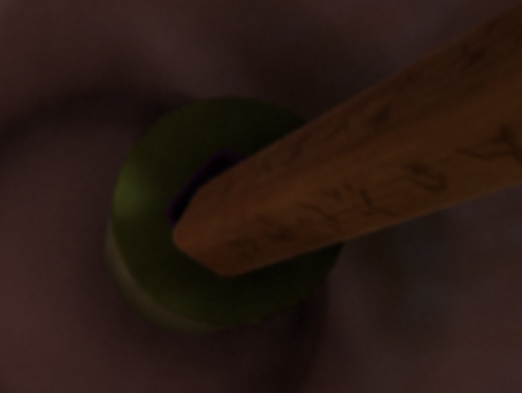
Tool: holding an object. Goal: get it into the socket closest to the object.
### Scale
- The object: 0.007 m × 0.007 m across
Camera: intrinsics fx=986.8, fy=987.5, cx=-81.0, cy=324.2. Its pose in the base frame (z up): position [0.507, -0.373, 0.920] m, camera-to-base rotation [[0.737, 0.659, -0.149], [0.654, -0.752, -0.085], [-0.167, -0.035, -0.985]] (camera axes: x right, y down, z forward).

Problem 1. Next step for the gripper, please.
Tilt the object's rear end 15° left and 3° down in the image, pivoting on its lower end. Roll it 10° clockwise, as seen from its rear end. Shift the object 1.9 mm right and 2.7 mm up in the image. Then slide it straight in.

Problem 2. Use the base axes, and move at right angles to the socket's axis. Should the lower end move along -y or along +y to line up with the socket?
+y

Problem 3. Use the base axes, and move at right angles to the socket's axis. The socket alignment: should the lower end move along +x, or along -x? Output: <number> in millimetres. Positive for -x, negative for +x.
+0.4

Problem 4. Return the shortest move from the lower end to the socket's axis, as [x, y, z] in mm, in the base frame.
[-0.4, 3.3, 0.0]

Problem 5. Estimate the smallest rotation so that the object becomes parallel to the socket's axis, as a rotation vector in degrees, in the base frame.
[12, -10, 0]

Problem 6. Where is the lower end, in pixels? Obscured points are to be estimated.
(215, 230)

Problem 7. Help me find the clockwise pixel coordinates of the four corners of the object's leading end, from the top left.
(202, 178), (265, 219), (228, 283), (164, 242)

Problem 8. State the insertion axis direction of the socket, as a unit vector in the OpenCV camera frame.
[0.17, 0.03, 0.99]

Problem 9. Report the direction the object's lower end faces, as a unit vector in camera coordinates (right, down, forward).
[-0.10, 0.08, 0.99]

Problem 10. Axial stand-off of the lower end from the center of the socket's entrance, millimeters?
Hard to tell when looking along the axis: probably 0 to 11 mm. A look from the side would settle it.

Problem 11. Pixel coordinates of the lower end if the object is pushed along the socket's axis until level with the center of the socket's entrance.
(208, 238)

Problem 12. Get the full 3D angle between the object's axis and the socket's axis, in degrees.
16°
